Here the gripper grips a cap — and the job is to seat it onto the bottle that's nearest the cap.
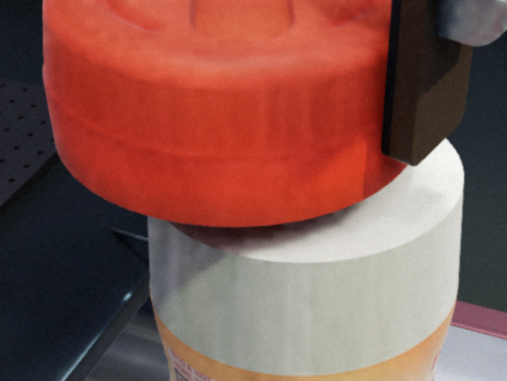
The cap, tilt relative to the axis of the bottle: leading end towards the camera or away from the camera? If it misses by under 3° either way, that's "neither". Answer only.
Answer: neither
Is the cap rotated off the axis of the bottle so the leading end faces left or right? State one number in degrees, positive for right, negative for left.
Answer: -0.8
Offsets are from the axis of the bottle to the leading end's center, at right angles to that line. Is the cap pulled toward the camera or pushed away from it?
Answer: pushed
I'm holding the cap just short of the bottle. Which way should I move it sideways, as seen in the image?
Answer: Right.
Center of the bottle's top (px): [306, 166]
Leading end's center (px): [240, 124]
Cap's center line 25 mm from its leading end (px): [240, 14]
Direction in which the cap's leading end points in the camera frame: [-0.06, 0.77, 0.63]
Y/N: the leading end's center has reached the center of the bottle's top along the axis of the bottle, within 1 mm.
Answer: No
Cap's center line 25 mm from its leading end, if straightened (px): [238, 13]
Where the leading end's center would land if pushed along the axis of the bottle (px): [241, 157]
